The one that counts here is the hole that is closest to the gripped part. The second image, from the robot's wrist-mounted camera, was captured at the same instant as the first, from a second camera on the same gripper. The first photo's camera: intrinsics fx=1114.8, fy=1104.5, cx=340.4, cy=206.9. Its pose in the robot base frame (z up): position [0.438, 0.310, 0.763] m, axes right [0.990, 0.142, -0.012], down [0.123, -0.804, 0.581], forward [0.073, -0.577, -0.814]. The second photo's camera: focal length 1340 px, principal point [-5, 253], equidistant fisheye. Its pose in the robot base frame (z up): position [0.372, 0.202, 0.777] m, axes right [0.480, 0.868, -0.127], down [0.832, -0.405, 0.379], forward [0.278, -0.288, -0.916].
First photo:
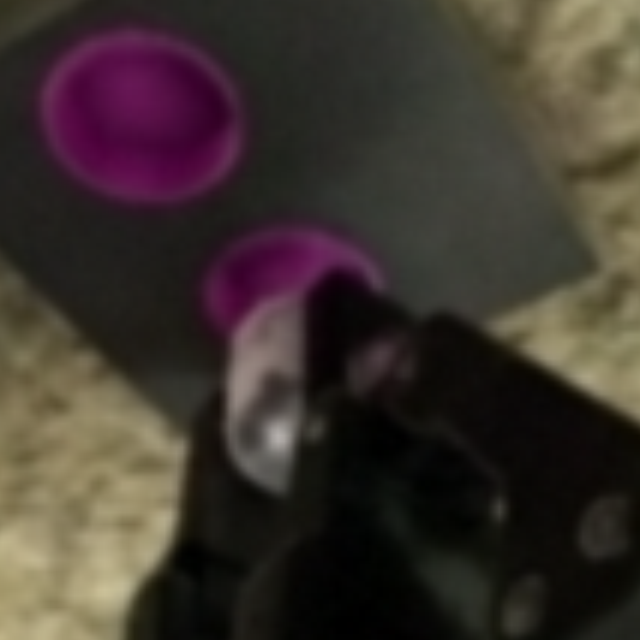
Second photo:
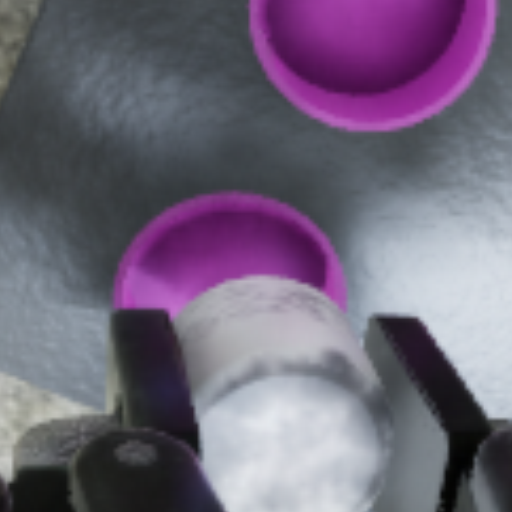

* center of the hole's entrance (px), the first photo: [292, 299]
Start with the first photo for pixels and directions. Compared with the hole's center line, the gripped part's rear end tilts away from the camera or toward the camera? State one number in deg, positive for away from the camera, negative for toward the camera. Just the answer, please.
-5
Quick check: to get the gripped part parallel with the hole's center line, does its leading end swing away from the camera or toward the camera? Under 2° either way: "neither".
toward
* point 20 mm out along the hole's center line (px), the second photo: [234, 367]
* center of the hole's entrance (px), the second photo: [230, 303]
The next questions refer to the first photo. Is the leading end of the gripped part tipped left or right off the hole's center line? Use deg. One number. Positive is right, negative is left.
-3
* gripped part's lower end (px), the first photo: [312, 356]
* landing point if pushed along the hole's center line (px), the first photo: [315, 297]
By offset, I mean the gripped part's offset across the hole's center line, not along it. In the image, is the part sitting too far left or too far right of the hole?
Right
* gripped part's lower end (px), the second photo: [256, 375]
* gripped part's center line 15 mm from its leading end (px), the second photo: [274, 431]
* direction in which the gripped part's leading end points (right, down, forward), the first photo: [-0.04, -0.50, 0.86]
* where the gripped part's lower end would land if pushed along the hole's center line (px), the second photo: [250, 323]
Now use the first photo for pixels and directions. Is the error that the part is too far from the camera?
No
